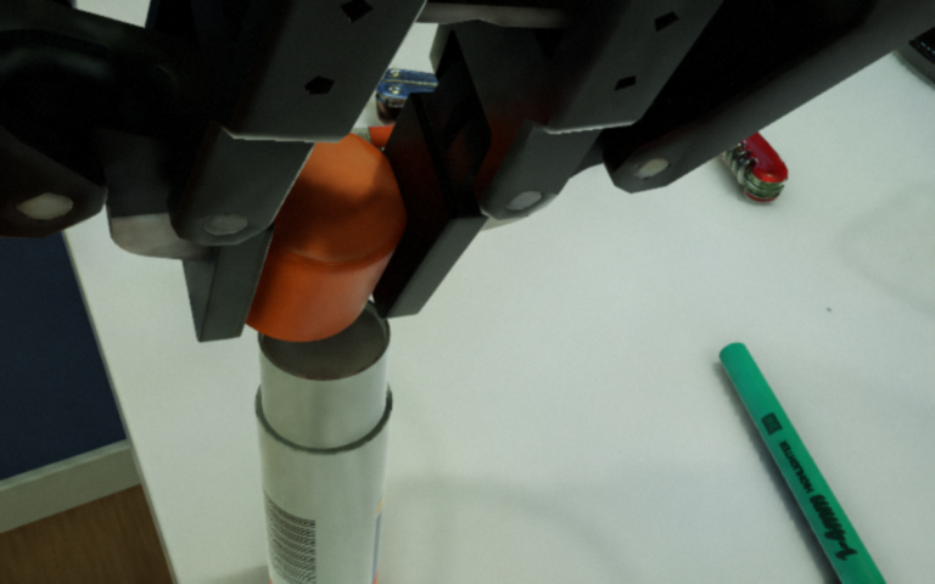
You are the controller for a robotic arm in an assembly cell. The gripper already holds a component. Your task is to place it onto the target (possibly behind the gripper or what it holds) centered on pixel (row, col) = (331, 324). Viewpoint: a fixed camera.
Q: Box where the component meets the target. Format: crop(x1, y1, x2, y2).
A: crop(120, 80, 500, 460)
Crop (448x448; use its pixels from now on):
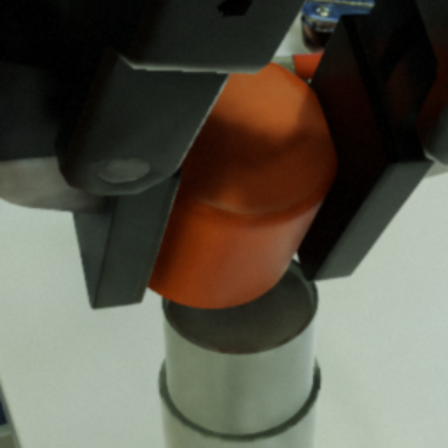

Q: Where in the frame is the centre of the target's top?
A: (240, 296)

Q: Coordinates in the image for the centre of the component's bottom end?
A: (205, 225)

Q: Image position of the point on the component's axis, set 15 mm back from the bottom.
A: (225, 172)

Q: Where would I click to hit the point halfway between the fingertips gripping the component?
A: (211, 230)

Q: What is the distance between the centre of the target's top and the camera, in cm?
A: 15.5 cm

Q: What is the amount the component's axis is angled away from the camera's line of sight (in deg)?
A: 31

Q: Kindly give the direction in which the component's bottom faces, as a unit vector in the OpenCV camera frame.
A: [-0.35, 0.47, 0.81]

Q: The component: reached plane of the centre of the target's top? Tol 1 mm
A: no

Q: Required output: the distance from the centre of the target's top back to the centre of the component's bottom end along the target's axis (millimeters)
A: 11.1

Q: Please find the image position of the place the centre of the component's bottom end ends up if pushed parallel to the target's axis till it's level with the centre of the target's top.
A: (206, 278)

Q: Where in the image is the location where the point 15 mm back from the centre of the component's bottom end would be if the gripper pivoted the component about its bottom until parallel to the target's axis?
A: (202, 144)

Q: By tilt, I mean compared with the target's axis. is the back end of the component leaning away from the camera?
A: no

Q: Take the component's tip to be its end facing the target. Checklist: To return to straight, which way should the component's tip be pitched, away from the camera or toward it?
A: The tip should be pitched 19° toward the camera.

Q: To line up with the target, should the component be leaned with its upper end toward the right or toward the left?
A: Its upper end should be leaned toward the left.

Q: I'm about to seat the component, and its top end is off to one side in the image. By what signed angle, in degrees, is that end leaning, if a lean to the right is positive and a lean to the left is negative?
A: 12°

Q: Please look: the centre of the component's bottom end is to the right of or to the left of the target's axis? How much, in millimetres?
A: 5.2 mm left

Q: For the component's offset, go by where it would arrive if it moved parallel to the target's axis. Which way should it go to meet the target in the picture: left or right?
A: Right

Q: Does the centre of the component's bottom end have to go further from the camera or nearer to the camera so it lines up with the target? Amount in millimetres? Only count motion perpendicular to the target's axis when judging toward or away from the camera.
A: 4.0 mm nearer

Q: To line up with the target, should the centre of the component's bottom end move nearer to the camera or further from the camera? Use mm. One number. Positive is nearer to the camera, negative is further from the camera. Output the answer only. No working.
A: 4.0
